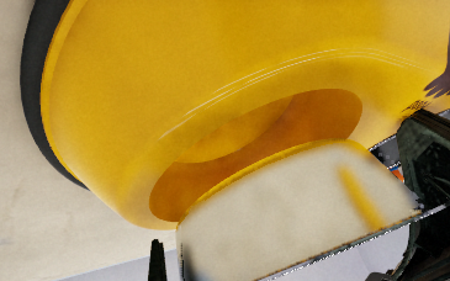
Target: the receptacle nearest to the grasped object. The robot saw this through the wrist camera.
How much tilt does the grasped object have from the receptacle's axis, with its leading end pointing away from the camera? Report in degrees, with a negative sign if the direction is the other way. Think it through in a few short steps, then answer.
If it were straight, the grasped object would be seen about 75° from end-on
It's seen about 75° from end-on
Its tail end leans 75 - 75 = 0°
Answer: 0
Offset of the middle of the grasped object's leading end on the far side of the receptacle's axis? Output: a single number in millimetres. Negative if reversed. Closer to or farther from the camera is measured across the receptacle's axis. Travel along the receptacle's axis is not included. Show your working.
Leading end at [259, 194], receptacle at [251, 175]
Gap along the axis ≈ 15.7 mm
Pushed straight in, it lands at [248, 169]
Its miss has a component of 6.6 px closer to the camera
Scale that way ≈ 0.6 px/mm
Offset = 6.6 / 0.6 = 11.0 mm
Answer: -11.0
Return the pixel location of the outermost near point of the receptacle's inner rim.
[227, 122]
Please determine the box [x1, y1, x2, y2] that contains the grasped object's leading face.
[178, 135, 349, 231]
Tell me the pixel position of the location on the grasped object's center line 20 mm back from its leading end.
[274, 226]
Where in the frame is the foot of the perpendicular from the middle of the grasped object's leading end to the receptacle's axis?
[261, 199]
